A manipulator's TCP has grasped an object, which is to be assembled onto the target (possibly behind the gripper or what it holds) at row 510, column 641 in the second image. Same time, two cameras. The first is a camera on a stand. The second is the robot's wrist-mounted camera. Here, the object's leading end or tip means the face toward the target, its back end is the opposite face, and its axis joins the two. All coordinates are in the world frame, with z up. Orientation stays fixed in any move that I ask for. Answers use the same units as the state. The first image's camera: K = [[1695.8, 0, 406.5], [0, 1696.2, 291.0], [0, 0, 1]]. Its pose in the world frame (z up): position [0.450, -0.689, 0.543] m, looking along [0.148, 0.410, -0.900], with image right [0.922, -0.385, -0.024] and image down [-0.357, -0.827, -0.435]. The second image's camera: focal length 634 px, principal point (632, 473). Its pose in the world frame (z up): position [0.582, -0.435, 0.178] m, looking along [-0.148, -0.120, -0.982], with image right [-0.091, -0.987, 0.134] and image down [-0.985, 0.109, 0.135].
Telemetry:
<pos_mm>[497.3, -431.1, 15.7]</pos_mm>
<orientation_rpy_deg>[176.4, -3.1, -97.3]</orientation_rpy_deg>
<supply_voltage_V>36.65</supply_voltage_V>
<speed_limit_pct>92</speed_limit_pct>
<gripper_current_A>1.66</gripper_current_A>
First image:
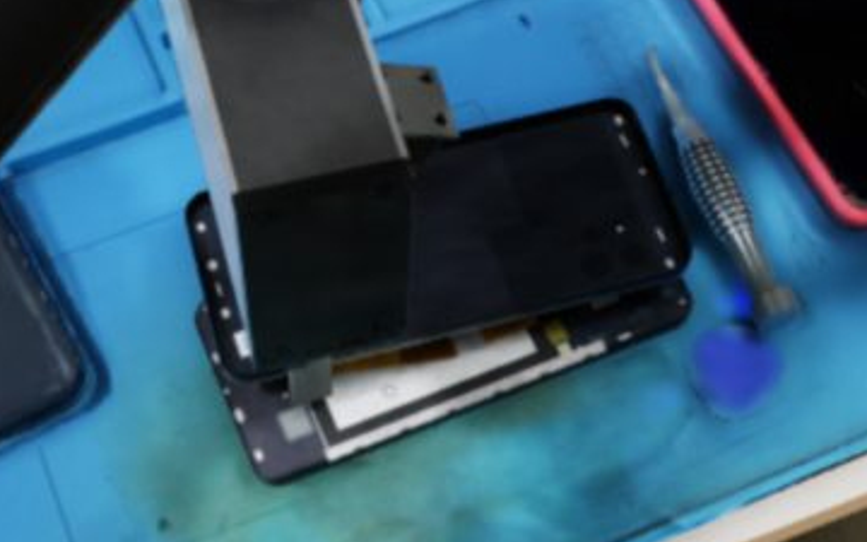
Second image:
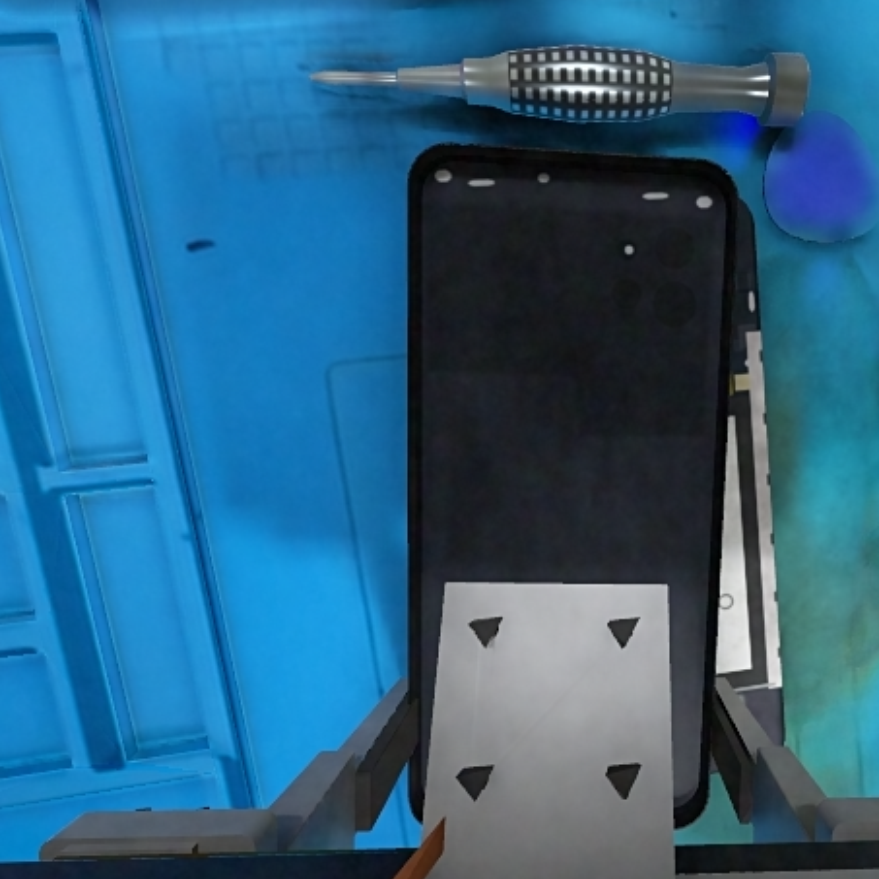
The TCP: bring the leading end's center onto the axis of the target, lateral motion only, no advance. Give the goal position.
[491.6, -450.6, 15.7]
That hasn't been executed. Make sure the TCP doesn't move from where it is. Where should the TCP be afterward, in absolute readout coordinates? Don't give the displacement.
[497.3, -431.1, 15.7]
